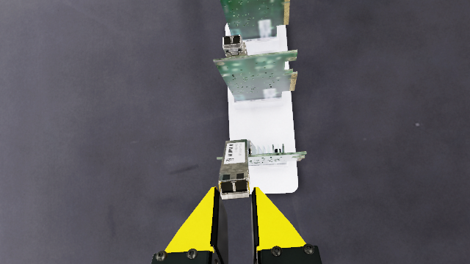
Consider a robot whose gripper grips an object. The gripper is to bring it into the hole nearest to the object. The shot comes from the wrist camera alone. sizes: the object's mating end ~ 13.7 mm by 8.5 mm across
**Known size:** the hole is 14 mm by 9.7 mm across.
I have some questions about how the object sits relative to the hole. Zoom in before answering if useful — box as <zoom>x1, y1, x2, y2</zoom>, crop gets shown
<zoom>160, 80, 270, 190</zoom>
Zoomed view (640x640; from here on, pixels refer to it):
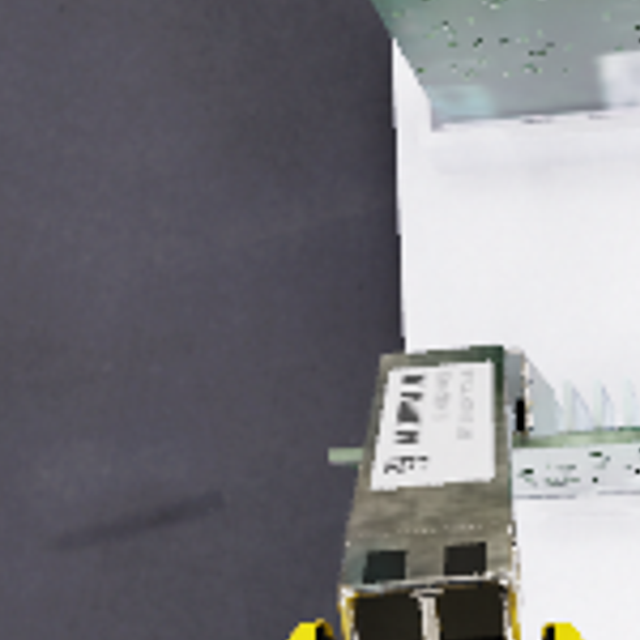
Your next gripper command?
Tilt the object's back end 6° left and 26° up in the image, pivoting on its leading end. Then push it straight in.
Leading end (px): x=446, y=383
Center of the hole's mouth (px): x=467, y=397
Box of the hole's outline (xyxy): [408, 353, 526, 440]
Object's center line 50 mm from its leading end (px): x=432, y=589
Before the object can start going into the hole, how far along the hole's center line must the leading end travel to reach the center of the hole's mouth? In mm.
Unclear from nearly end-on: about 16 to 36 mm. A side view would help.
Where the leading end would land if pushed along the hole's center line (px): x=468, y=399
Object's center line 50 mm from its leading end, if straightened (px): x=356, y=318
